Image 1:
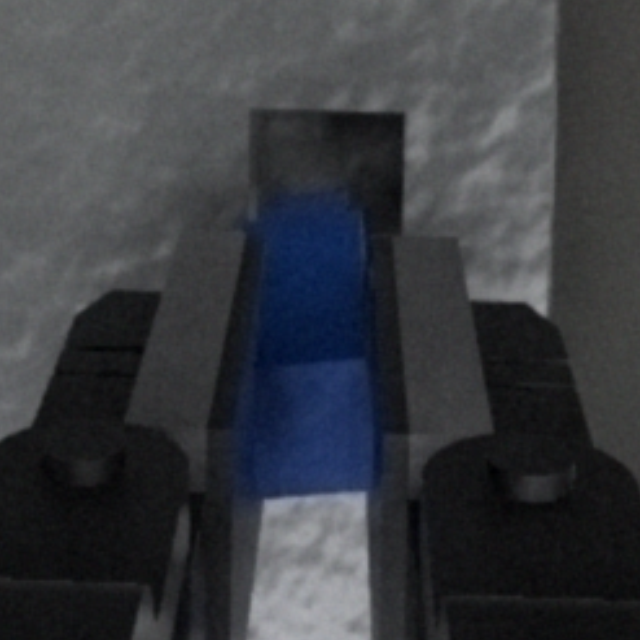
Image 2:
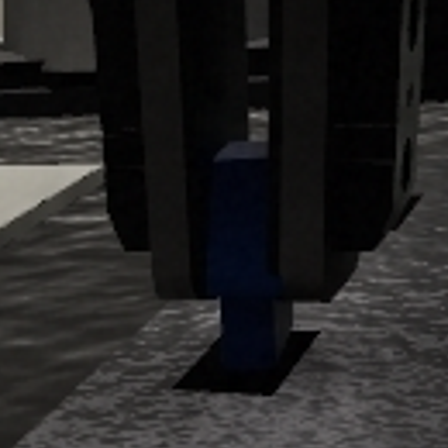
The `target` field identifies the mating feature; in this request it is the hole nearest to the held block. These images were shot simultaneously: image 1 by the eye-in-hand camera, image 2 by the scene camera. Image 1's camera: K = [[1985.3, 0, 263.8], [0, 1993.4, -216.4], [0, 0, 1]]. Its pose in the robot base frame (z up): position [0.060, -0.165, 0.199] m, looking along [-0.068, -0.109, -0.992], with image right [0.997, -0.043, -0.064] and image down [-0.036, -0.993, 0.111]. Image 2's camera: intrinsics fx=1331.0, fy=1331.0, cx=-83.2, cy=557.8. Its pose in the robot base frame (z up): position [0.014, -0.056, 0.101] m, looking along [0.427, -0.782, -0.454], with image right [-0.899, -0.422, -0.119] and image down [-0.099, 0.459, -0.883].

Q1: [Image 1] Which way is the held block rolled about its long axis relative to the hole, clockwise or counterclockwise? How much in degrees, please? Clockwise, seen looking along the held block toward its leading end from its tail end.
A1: 7° counterclockwise

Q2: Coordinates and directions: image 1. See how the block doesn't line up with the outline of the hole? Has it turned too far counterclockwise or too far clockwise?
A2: counterclockwise

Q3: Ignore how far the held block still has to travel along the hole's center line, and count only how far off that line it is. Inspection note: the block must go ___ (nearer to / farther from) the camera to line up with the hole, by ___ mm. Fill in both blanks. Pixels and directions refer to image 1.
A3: Nearer to, 4 mm

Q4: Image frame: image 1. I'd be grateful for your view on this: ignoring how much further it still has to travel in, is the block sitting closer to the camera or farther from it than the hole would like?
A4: farther

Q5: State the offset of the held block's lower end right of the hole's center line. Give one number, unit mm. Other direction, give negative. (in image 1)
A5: 0

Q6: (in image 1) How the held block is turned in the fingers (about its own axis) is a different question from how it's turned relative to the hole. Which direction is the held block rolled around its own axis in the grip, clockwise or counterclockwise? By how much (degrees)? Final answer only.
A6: 7° counterclockwise

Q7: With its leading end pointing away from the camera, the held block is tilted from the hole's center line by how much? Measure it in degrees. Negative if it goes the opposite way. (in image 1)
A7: 1

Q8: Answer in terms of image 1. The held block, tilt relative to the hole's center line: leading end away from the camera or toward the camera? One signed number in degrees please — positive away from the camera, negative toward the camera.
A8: 1
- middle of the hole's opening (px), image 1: [324, 254]
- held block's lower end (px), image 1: [318, 299]
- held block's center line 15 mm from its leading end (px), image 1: [314, 370]
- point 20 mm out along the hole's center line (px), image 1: [315, 349]
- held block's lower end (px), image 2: [259, 346]
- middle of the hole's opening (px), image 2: [248, 359]
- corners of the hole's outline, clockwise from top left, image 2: [227, 327], [321, 331], [272, 396], [170, 389]
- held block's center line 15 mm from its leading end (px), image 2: [257, 233]
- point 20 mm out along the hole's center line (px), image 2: [247, 205]
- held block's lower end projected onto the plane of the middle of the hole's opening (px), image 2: [259, 350]
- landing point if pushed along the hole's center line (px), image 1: [319, 296]

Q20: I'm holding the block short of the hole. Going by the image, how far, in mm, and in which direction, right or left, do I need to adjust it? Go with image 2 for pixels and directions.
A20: 1 mm, left

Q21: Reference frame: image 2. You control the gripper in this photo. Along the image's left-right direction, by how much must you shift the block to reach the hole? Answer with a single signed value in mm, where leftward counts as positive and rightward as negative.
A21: +1 mm
